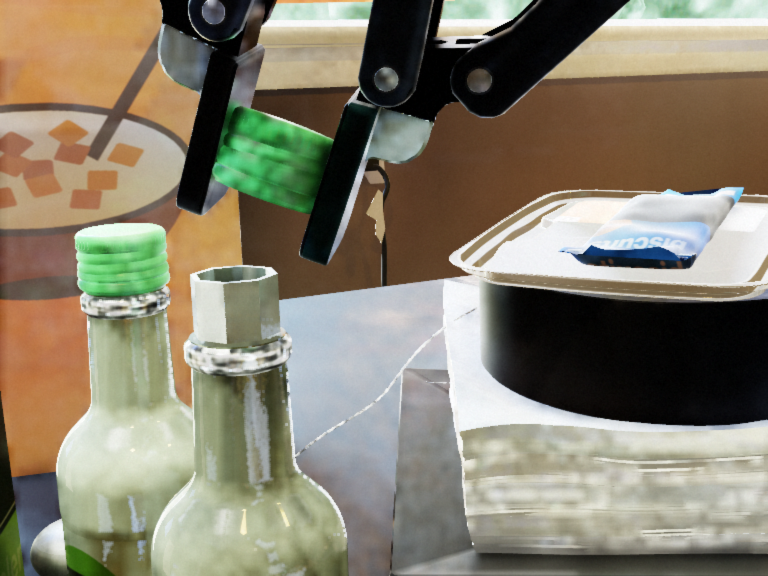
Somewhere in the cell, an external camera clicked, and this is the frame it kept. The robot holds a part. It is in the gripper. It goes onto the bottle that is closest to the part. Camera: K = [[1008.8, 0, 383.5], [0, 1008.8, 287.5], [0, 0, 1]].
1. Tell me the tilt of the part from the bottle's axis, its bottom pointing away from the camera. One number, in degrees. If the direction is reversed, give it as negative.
-3
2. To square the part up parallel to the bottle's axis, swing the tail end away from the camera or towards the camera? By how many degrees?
towards, 3°
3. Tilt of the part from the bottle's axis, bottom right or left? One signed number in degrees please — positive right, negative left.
-22
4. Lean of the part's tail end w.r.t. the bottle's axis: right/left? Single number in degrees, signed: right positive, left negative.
22
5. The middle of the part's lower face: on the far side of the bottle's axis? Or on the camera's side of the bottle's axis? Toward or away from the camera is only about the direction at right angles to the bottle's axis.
camera's side
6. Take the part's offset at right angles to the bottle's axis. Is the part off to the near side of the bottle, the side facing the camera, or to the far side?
near
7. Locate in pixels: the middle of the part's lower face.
(264, 197)
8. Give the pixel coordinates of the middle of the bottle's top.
(233, 274)
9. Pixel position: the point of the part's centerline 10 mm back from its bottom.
(279, 154)
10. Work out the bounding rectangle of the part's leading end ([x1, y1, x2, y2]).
[209, 177, 317, 216]
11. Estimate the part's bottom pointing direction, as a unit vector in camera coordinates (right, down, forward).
[-0.34, 0.93, 0.10]
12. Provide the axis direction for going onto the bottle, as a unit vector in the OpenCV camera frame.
[0.03, 0.98, 0.22]
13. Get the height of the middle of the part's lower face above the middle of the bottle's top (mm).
18.5 mm
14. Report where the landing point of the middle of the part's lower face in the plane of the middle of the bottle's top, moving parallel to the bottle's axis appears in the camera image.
(268, 277)
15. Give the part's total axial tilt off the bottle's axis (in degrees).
22°
